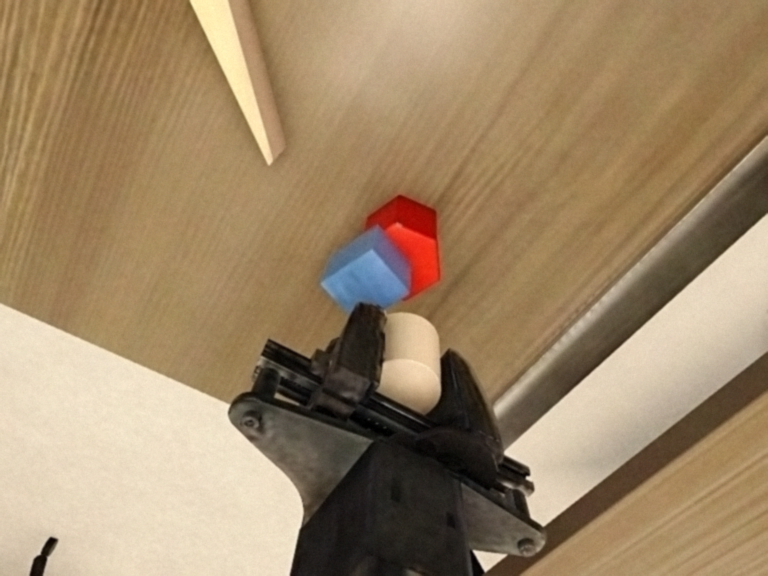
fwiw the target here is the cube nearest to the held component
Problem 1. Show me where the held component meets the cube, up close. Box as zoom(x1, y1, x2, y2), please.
zoom(280, 170, 550, 440)
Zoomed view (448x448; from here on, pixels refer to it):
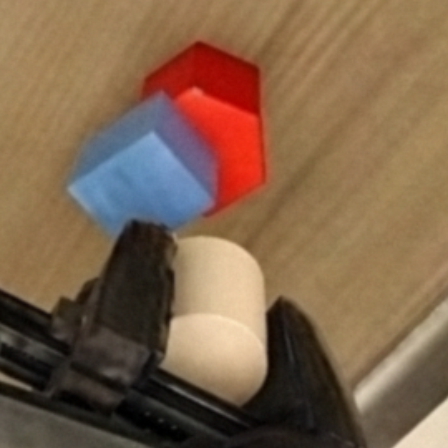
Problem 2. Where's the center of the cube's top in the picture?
(140, 197)
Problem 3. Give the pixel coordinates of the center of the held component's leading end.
(202, 285)
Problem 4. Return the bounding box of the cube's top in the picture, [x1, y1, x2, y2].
[63, 128, 217, 260]
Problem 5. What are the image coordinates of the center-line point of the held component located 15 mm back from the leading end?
(199, 325)
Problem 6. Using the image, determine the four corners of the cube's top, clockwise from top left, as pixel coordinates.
(63, 189), (153, 128), (217, 206), (129, 260)
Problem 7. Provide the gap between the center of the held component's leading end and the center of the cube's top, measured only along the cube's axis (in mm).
29 mm
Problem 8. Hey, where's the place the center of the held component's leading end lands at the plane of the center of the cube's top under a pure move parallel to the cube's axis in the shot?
(206, 224)
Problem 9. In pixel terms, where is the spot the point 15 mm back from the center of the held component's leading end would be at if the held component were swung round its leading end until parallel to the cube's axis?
(200, 324)
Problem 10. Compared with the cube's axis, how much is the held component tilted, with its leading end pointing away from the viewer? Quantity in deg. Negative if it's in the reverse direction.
-1
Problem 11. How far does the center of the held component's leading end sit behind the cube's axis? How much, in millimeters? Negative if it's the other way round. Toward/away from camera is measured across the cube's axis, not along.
6
